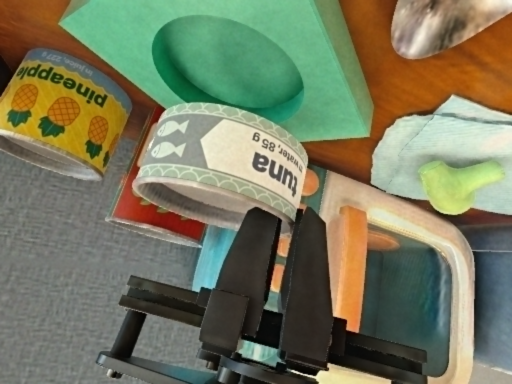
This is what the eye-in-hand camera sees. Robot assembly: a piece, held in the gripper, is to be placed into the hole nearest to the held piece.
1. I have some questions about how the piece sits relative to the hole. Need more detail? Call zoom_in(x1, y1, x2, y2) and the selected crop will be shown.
zoom_in(120, 0, 420, 300)
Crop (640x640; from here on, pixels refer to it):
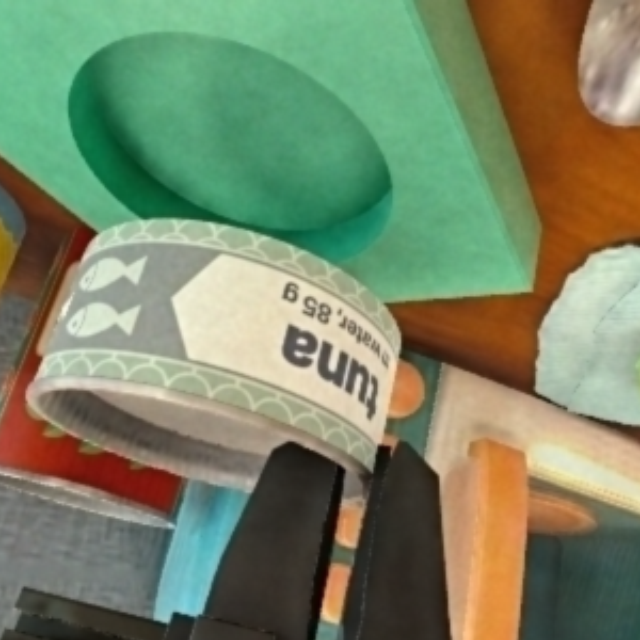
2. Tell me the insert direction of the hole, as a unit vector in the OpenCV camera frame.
[0.24, -0.93, 0.29]
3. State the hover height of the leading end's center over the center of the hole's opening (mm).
26.1 mm
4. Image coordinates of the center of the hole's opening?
(231, 178)
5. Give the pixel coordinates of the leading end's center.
(243, 317)
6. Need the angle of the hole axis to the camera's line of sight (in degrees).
55°
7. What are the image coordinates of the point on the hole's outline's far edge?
(212, 255)
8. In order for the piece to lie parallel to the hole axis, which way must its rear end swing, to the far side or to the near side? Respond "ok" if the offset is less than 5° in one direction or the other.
ok
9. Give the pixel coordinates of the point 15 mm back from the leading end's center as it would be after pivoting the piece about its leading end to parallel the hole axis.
(223, 383)
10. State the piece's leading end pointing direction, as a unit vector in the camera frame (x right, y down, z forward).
[0.23, -0.93, 0.29]
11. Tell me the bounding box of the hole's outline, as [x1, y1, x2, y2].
[68, 33, 392, 269]
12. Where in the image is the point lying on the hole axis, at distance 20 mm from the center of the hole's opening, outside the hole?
(204, 261)
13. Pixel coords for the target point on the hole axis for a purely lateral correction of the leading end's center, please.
(195, 288)
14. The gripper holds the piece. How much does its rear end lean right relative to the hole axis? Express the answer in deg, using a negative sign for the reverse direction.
0
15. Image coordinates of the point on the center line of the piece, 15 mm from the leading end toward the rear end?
(223, 383)
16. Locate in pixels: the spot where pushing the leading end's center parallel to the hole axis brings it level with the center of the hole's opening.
(274, 211)
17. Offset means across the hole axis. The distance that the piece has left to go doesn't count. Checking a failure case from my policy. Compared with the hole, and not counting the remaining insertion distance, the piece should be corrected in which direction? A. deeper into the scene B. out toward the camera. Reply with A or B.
B
